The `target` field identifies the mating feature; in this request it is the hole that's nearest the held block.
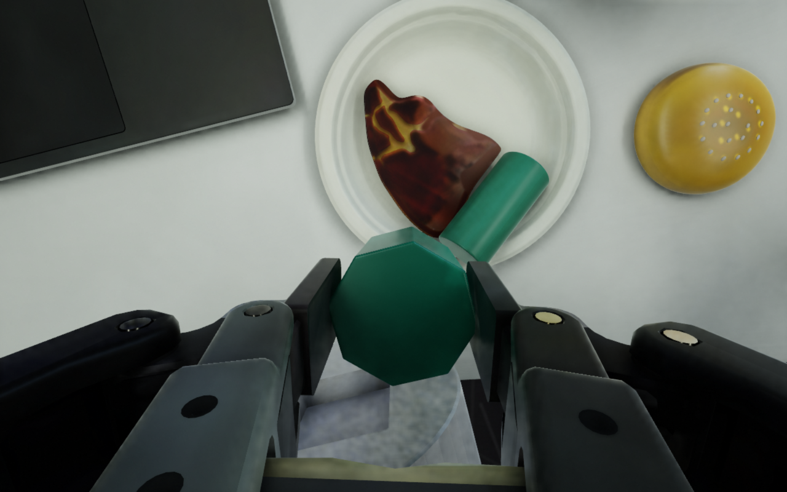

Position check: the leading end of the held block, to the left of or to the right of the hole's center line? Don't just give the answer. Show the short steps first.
Leading end at [418, 348], hole at [336, 402]
Gap along the axis ≈ 15.9 mm
Pushed straight in, it lands at [429, 391]
Its miss has a component of 93.0 px to the right
Scale that way ≈ 2.91 px/mm
Offset = 93.0 / 2.91 = 32.0 mm
Final answer: right
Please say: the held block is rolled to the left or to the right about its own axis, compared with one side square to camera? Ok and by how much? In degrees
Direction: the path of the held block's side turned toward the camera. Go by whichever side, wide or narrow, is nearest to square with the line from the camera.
5 degrees left
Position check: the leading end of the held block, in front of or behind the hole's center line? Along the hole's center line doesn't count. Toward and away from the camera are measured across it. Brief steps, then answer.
Leading end at [418, 348], hole at [336, 402]
Gap along the axis ≈ 15.9 mm
Pushed straight in, it lands at [429, 391]
Its miss has a component of 21.0 px toward the viewer
Scale that way ≈ 1.52 px/mm
Offset = 21.0 / 1.52 = 13.8 mm
Final answer: in front
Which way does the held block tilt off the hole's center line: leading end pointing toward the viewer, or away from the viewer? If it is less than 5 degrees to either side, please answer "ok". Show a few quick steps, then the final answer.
If it were straight, the held block would be seen about 66° from end-on
It's seen about 65° from end-on
Its tail end leans 66 - 65 = 1° toward the viewer, so its leading end points away from the viewer
Final answer: ok
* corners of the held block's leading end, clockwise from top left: [393, 330], [440, 319], [453, 373], [387, 388]
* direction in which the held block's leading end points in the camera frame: [0.26, 0.96, 0.14]
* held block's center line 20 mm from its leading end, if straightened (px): [402, 291]
